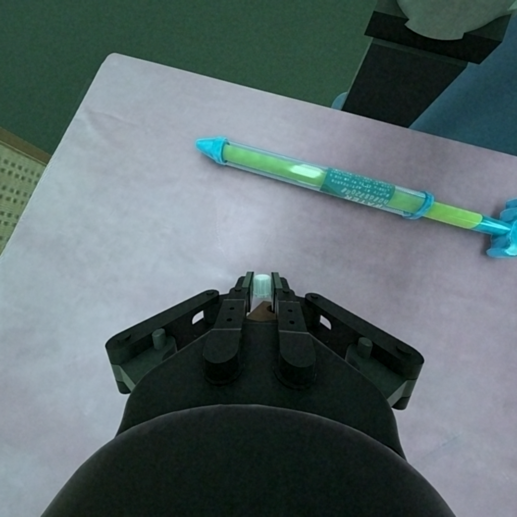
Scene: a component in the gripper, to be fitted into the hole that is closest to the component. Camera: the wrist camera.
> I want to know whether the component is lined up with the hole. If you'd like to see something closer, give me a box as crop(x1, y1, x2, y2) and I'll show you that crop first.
crop(220, 250, 320, 350)
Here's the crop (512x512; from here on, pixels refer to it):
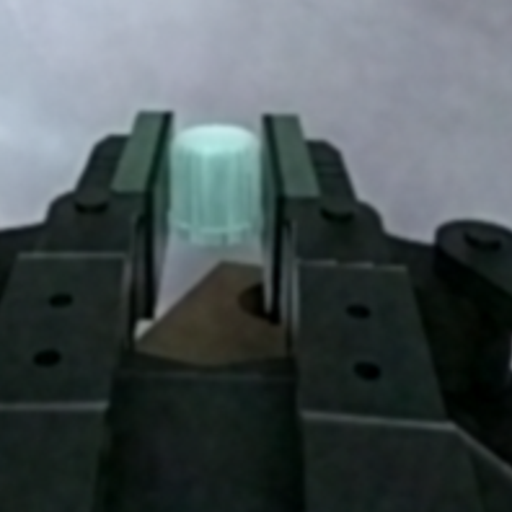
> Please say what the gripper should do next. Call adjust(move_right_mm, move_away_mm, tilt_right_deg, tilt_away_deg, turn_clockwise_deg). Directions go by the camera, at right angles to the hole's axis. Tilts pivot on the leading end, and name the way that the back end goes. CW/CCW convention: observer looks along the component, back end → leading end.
adjust(12.2, 3.3, -2, 4, 0)
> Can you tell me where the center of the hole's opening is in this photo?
[285, 299]
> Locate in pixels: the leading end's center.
[216, 225]
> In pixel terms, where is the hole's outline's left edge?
[236, 300]
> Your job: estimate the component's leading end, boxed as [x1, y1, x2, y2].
[168, 207, 264, 246]
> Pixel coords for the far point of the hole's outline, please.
[283, 279]
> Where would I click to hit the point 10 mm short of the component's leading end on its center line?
[215, 173]
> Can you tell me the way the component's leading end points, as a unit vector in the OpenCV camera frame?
[0.02, 0.98, 0.18]
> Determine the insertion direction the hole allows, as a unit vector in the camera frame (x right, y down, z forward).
[0.05, 0.99, 0.11]
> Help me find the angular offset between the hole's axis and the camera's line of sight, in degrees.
66
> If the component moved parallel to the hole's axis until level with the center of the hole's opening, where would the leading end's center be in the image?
[220, 308]
